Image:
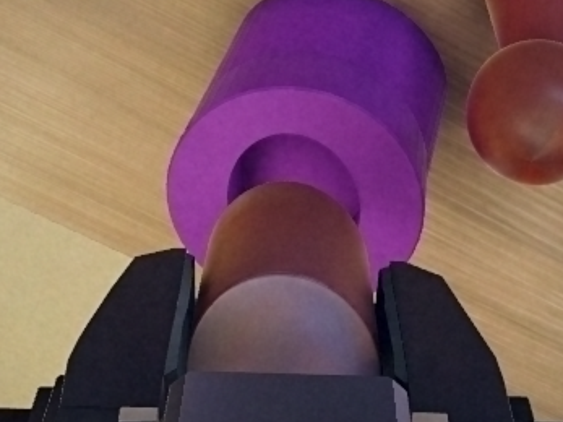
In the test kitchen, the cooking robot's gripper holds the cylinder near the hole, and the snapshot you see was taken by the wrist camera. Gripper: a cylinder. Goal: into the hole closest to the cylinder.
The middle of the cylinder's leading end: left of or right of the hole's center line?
right
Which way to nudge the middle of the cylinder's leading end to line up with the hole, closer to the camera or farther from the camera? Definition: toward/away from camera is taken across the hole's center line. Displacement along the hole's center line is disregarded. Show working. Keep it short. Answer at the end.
Leading end at [288, 272], hole at [293, 206]
Gap along the axis ≈ 47.3 mm
Pushed straight in, it lands at [316, 164]
Its miss has a component of 46.7 px closer to the camera
Scale that way ≈ 3.32 px/mm
Offset = 46.7 / 3.32 = 14.1 mm
So: farther
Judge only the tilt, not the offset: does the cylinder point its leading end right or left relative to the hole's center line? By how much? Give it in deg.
left, 6°
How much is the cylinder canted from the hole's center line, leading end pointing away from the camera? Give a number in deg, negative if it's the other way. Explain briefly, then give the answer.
Leading end at [288, 272]
30 mm back along its center line: [285, 349]
If it were straight, that would be at [263, 365]
The difference has a component of 19.0 px closer to the camera
At about 4.14 px/mm, that's 19.0 / 4.14 = 4.6 mm
Its back end leans asin(4.6 / 30) = 9° that way, so its leading end points farther from the camera
So: +9
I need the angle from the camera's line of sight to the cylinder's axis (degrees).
28°
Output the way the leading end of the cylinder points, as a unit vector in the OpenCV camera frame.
[-0.03, -0.40, 0.92]
